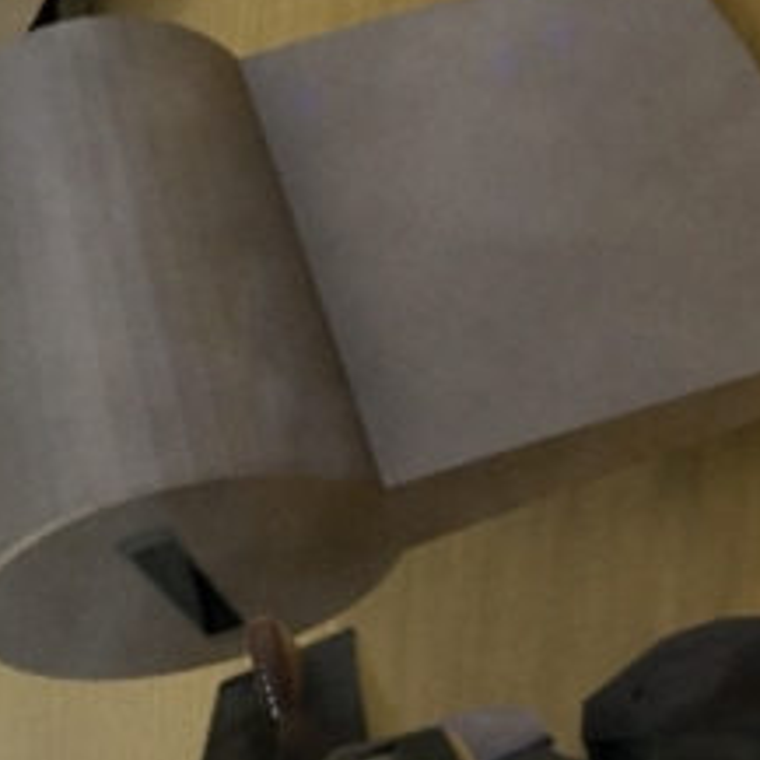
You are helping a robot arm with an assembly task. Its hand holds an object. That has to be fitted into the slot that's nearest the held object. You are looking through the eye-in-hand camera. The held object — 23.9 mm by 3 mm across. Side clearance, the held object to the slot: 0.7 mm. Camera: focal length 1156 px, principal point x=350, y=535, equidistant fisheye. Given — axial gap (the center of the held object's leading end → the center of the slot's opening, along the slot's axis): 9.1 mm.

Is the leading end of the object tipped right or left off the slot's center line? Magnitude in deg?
0°
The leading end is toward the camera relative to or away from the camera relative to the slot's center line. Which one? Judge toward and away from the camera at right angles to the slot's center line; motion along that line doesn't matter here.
Toward
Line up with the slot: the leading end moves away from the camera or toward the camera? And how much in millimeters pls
3.4 mm away
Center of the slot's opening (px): x=192, y=593
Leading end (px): x=283, y=647
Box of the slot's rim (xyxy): [127, 538, 246, 637]
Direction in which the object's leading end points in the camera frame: [-0.28, -0.87, 0.42]
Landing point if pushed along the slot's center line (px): x=259, y=561
